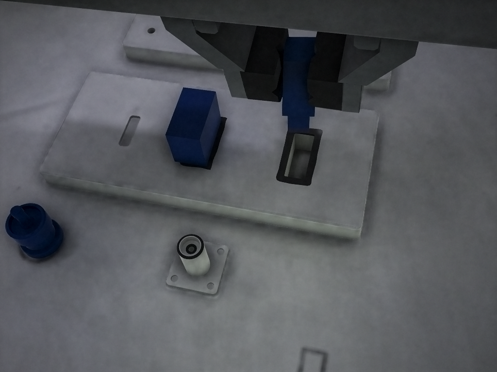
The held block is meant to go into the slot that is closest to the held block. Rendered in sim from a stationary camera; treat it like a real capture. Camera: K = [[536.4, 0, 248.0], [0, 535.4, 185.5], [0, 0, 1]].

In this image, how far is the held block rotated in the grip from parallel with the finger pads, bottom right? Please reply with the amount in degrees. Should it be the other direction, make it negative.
-1

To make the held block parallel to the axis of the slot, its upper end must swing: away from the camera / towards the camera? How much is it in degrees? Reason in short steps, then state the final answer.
Bottom at [299, 110]
20 mm back along its center line: [300, 64]
If it were straight, that would be at [300, 65]
The difference has a component of 1.4 px away from the camera
At about 2.6 px/mm, that's 1.4 / 2.6 = 0.5 mm
Its upper end leans asin(0.5 / 20) = 1° that way, so its bottom points towards the camera
=> Towards, 1 degree

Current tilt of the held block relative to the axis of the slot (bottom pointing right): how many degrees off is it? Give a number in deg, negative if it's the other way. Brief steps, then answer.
Bottom at [299, 110]
20 mm back along its center line: [300, 64]
If it were straight, that would be at [300, 65]
The difference has a component of 0.1 px left
At about 3.51 px/mm, that's 0.1 / 3.51 = 0.0 mm
Its upper end leans asin(0.0 / 20) = 0° that way
=> 0

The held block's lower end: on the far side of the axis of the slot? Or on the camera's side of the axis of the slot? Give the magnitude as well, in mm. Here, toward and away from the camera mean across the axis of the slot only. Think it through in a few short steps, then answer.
Bottom at [299, 110], slot at [299, 154]
Gap along the axis ≈ 22.6 mm
Pushed straight in, it lands at [299, 150]
Its miss has a component of 4.4 px away from the camera
Scale that way ≈ 2.34 px/mm
Offset = 4.4 / 2.34 = 1.9 mm
=> Far side, 1.9 mm

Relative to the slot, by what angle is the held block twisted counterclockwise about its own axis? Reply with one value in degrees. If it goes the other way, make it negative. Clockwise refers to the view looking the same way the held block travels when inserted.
+9

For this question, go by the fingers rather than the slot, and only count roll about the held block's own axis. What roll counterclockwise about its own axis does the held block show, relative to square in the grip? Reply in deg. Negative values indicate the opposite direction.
+9
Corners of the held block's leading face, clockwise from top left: [290, 88], [310, 88], [309, 133], [287, 132]
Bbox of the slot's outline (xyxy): [283, 131, 315, 179]
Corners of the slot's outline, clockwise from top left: [294, 131], [315, 134], [304, 179], [283, 176]
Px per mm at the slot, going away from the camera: 2.4
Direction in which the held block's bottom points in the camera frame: [0.08, 0.54, 0.84]
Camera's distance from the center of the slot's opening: 19.0 cm
